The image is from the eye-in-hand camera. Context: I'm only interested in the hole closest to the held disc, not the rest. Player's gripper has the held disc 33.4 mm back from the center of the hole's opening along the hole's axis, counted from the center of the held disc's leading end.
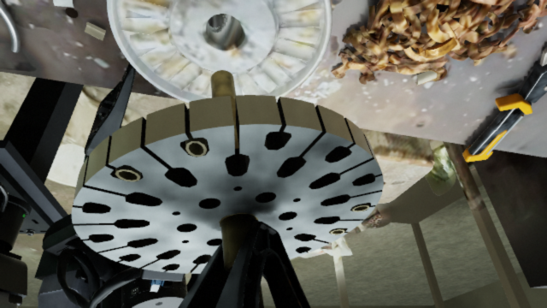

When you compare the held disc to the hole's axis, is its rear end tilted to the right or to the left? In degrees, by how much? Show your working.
Leading end at [222, 78]
50 mm back along its center line: [230, 147]
If it were straight, that would be at [217, 148]
The difference has a component of 12.3 px to the right
At about 2.06 px/mm, that's 12.3 / 2.06 = 6.0 mm
Its rear end leans asin(6.0 / 50) = 7° that way, so its leading end points to the left
=> Right, 7°
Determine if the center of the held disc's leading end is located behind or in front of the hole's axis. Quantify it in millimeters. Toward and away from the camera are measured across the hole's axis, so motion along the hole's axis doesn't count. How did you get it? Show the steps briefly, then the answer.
Leading end at [222, 78], hole at [223, 32]
Gap along the axis ≈ 33.4 mm
Pushed straight in, it lands at [224, 42]
Its miss has a component of 9.7 px away from the viewer
Scale that way ≈ 1.37 px/mm
Offset = 9.7 / 1.37 = 7.1 mm
=> Behind, 7.1 mm
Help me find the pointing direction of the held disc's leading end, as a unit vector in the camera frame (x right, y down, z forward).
[-0.16, -0.80, 0.58]
